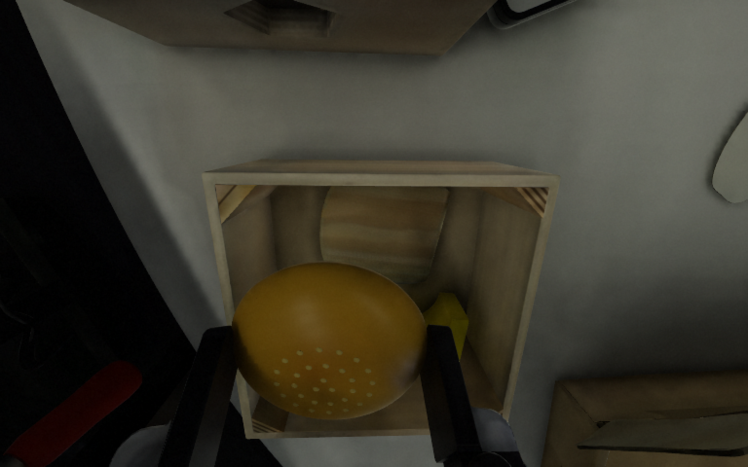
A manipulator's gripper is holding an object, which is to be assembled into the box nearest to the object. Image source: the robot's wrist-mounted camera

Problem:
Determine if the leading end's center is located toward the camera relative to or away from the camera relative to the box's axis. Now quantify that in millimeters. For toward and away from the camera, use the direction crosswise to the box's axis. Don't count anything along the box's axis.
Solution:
Toward, 5 mm
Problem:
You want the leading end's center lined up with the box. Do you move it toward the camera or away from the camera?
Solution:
Away
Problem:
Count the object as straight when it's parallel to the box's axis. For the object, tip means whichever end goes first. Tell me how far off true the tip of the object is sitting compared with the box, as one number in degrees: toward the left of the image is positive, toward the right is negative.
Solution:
-2°
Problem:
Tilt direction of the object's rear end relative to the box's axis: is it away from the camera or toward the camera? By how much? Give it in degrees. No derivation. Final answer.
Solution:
Away, 9°
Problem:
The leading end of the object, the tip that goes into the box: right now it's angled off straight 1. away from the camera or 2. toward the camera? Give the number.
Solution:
2
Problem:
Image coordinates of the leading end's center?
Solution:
[332, 334]
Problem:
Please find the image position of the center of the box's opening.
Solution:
[380, 326]
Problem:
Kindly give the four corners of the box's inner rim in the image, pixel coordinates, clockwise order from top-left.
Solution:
[213, 183], [548, 186], [499, 428], [253, 433]
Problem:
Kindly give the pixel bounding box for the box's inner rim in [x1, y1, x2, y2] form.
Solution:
[213, 183, 548, 433]
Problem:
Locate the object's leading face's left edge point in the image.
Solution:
[241, 331]
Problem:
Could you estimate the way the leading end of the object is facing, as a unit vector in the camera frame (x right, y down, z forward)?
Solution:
[0.00, -0.47, 0.88]
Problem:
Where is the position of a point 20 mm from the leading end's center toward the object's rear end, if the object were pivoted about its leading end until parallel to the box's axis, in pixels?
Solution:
[326, 375]
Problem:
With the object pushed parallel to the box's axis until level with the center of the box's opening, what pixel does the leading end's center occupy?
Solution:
[335, 316]
